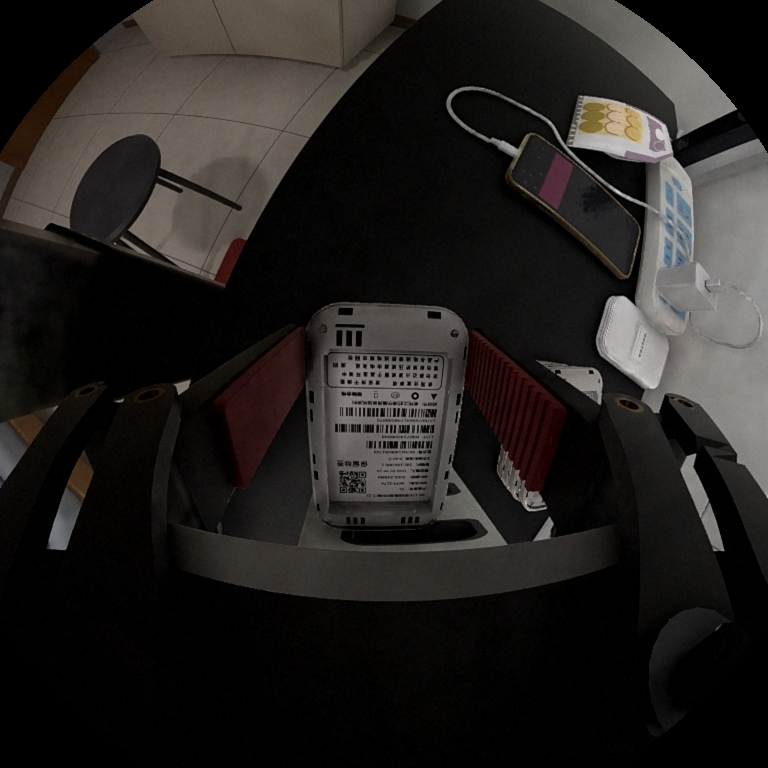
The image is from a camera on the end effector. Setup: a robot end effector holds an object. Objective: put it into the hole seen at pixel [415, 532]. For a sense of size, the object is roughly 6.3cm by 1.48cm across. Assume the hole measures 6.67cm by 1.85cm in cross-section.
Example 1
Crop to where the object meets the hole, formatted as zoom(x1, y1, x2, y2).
zoom(210, 170, 620, 580)
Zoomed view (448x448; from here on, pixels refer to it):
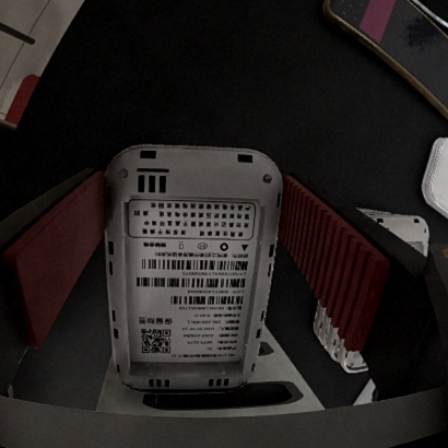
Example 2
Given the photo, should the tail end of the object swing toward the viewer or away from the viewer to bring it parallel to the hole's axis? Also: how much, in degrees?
11° away
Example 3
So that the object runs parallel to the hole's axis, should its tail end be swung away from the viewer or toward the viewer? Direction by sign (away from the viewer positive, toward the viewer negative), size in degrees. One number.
11
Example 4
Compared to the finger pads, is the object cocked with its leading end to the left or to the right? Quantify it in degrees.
1° left
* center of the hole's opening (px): (224, 395)
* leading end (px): (184, 388)
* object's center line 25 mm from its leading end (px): (186, 348)
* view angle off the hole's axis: 55°
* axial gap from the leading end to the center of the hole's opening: 4.2 mm
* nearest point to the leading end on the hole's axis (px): (225, 388)
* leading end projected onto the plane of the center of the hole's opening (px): (183, 395)
